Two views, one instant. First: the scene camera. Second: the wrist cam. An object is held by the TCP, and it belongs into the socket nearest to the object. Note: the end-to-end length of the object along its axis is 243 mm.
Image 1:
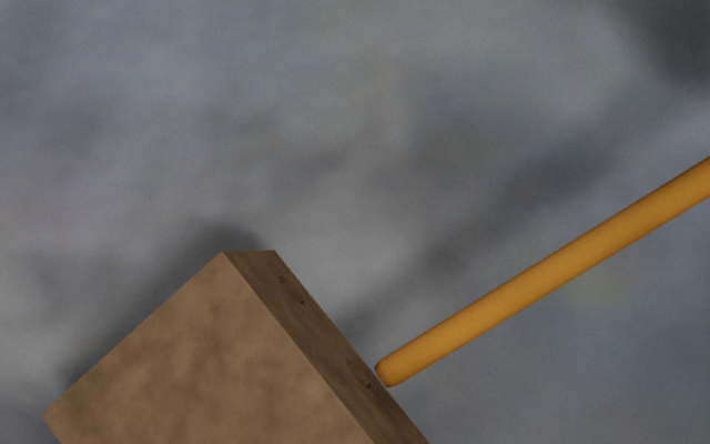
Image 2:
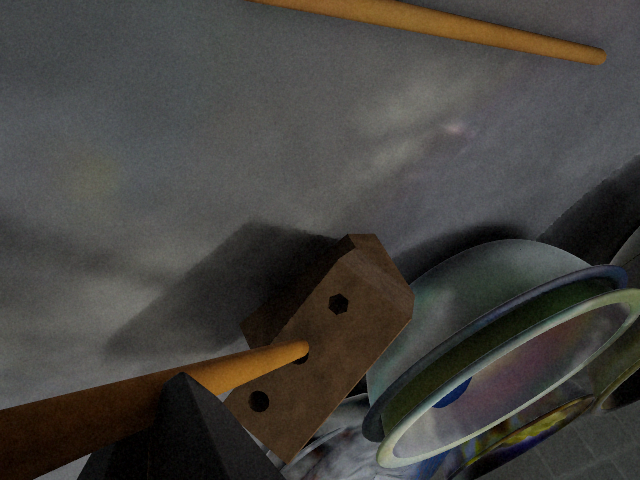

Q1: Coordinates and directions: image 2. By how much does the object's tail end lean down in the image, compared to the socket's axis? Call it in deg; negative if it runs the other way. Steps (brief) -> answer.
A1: Leading end at (300, 347)
50 mm back along its center line: (265, 359)
If it were straight, that would be at (262, 391)
The difference has a component of 31.8 px up in the image
At about 3.71 px/mm, that's 31.8 / 3.71 = 8.6 mm
Its tail end leans asin(8.6 / 50) = 10° that way, so its leading end points down in the image
So: -10

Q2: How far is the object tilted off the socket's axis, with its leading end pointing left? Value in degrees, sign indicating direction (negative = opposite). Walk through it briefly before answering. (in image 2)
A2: Leading end at (300, 347)
50 mm back along its center line: (265, 359)
If it were straight, that would be at (262, 391)
The difference has a component of 2.6 px right
At about 3.66 px/mm, that's 2.6 / 3.66 = 0.7 mm
Its tail end leans asin(0.7 / 50) = 1° that way, so its leading end points left
So: 1

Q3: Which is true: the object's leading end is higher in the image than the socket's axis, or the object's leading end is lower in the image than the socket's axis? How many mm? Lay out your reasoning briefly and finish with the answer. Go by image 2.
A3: Leading end at (300, 347), socket at (297, 353)
Gap along the axis ≈ 3.2 mm
Pushed straight in, it lands at (302, 345)
Its miss has a component of 8.9 px up in the image
Scale that way ≈ 2.82 px/mm
Offset = 8.9 / 2.82 = 3.2 mm
So: 3.2 mm higher

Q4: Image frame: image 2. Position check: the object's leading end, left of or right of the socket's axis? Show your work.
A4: Leading end at (300, 347), socket at (297, 353)
Gap along the axis ≈ 3.2 mm
Pushed straight in, it lands at (302, 345)
Its miss has a component of 4.9 px right
Scale that way ≈ 2.8 px/mm
Offset = 4.9 / 2.8 = 1.8 mm
So: right
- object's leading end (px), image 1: (381, 377)
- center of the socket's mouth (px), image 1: (358, 373)
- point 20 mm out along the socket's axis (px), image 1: (429, 313)
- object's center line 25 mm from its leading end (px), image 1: (482, 315)
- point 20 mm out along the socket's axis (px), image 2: (284, 369)
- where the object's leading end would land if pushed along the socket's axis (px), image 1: (369, 386)

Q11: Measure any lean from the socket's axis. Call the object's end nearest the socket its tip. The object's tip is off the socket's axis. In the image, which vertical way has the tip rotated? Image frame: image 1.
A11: Up

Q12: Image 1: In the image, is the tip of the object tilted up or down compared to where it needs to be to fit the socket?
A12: up
